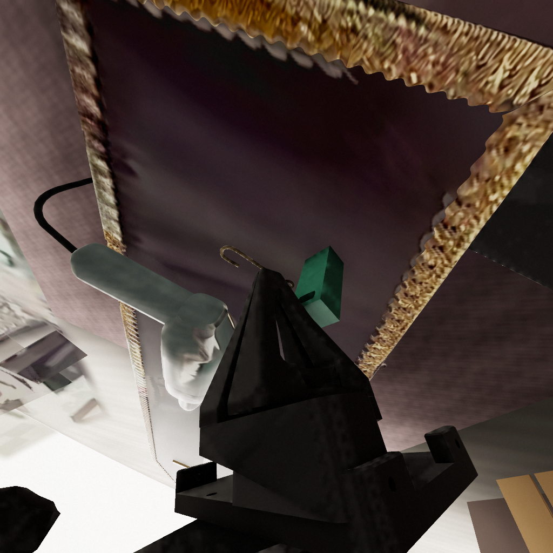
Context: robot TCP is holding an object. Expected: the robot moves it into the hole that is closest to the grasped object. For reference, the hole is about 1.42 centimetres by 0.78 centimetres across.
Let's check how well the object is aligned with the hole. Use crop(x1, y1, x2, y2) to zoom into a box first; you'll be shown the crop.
crop(240, 240, 340, 340)
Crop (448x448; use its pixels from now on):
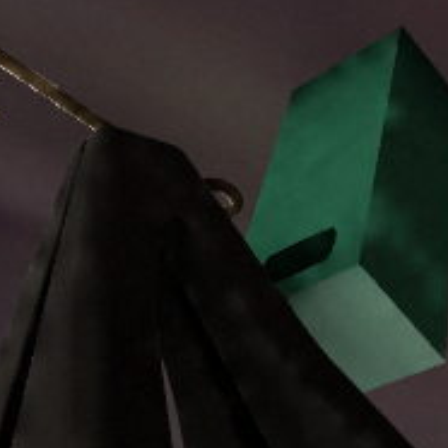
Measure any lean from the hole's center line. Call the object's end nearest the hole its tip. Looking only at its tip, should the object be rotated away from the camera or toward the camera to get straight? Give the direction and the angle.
Toward the camera, 4°
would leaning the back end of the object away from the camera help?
yes
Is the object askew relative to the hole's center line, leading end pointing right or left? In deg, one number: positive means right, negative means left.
14
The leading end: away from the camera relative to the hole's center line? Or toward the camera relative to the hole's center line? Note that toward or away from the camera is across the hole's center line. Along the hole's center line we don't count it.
away
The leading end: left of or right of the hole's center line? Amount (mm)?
left, 2.1 mm
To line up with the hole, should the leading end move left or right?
right
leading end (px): (237, 214)
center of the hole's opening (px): (296, 257)
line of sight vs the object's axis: 65°
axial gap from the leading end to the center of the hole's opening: 10.5 mm
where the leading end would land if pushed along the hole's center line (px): (282, 263)
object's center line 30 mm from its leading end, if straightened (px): (97, 61)
